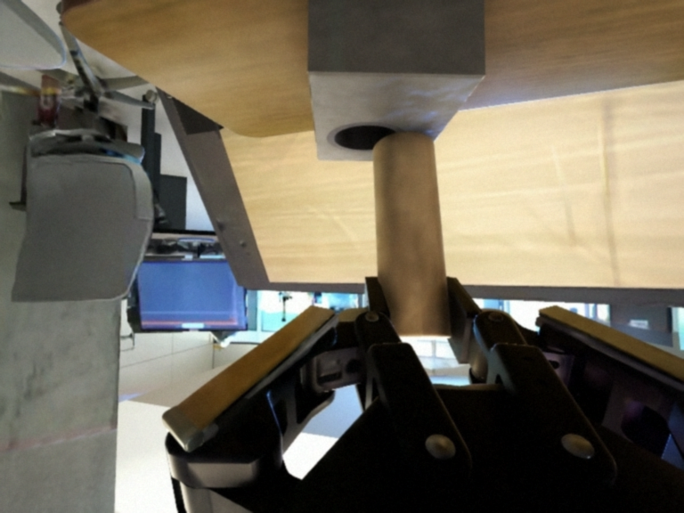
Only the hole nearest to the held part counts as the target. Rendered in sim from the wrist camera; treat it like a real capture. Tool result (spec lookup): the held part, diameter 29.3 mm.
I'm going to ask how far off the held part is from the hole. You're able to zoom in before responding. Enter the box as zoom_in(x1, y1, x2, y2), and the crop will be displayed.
zoom_in(230, 40, 510, 320)
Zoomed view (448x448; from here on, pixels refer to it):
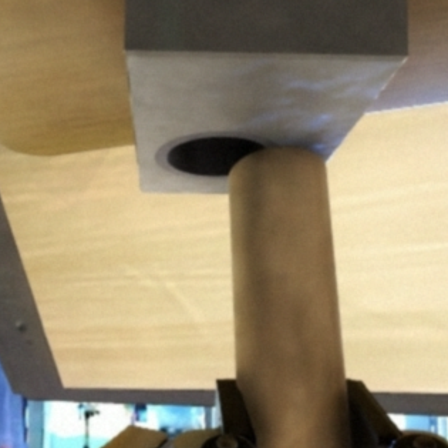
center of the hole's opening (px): (218, 158)
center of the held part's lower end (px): (276, 174)
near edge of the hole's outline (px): (215, 136)
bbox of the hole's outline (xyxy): [166, 136, 270, 176]
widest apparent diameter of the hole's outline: 104 px
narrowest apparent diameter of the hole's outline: 39 px
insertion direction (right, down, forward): [0.00, -1.00, 0.05]
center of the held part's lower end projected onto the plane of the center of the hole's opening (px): (276, 163)
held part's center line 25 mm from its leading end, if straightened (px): (277, 256)
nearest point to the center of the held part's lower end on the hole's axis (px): (218, 169)
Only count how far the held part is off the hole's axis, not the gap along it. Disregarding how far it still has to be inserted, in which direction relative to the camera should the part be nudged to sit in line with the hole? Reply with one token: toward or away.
toward
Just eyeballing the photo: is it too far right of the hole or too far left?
It's too far right.
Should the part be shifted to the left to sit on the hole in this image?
Yes
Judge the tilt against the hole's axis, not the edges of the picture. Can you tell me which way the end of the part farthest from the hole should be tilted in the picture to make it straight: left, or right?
Left
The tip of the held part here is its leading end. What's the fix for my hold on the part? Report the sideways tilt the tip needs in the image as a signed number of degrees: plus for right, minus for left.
2.3°
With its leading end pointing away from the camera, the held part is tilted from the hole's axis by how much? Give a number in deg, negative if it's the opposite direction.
12.9
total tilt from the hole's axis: 13.1°
